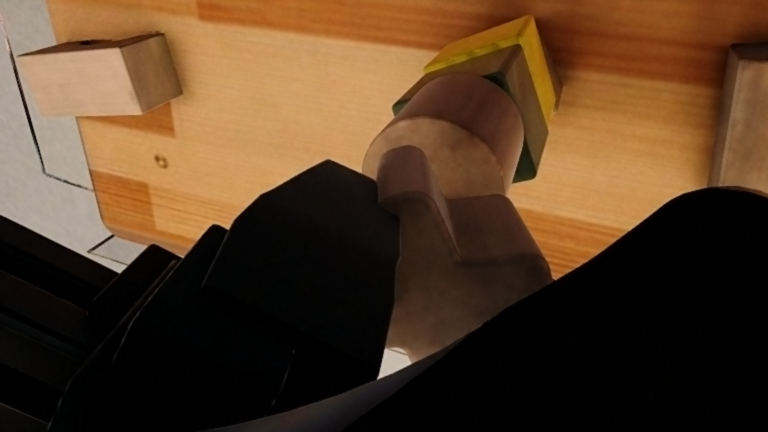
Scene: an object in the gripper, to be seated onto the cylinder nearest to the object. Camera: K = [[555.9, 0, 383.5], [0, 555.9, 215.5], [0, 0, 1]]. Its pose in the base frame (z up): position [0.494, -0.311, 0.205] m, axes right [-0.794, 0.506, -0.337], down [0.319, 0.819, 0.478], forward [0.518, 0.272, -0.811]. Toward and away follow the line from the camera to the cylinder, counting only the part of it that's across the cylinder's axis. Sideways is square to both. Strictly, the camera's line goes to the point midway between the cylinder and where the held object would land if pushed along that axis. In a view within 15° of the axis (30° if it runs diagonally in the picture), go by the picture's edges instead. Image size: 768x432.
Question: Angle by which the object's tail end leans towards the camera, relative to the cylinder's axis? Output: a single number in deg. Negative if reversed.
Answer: 17

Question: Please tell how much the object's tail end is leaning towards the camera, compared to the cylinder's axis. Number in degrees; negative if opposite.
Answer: 17

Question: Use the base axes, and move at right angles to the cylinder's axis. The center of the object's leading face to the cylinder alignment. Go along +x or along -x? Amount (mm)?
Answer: 1.2 mm +x

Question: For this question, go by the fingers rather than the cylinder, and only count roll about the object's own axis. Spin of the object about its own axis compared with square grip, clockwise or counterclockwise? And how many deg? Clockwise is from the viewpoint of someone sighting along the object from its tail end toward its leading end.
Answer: 1 degree counterclockwise

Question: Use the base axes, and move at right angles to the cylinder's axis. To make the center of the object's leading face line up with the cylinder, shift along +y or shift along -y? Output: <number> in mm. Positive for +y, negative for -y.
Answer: -2.8

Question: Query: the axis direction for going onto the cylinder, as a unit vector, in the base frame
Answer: [0.00, 0.00, -1.00]

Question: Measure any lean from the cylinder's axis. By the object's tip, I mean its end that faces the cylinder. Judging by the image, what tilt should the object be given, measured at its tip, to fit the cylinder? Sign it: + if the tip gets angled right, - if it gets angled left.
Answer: 13°

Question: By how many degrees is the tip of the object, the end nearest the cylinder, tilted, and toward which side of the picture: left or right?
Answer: 13° to the left

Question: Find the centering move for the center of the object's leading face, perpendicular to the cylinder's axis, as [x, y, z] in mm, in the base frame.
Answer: [1.2, -2.8, 0.0]

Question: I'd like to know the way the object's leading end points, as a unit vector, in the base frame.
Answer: [0.36, -0.03, -0.93]

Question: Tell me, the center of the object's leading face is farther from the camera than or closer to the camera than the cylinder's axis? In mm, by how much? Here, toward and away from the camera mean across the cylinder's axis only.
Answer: 0.6 mm farther

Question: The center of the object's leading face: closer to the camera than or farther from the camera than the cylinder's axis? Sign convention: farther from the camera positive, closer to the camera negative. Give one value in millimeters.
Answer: 0.6
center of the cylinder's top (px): (429, 189)
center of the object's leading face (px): (422, 235)
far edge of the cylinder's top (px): (399, 241)
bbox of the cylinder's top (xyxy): [360, 117, 505, 252]
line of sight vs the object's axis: 23 degrees
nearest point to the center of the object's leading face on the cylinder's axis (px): (408, 223)
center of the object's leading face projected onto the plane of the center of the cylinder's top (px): (442, 199)
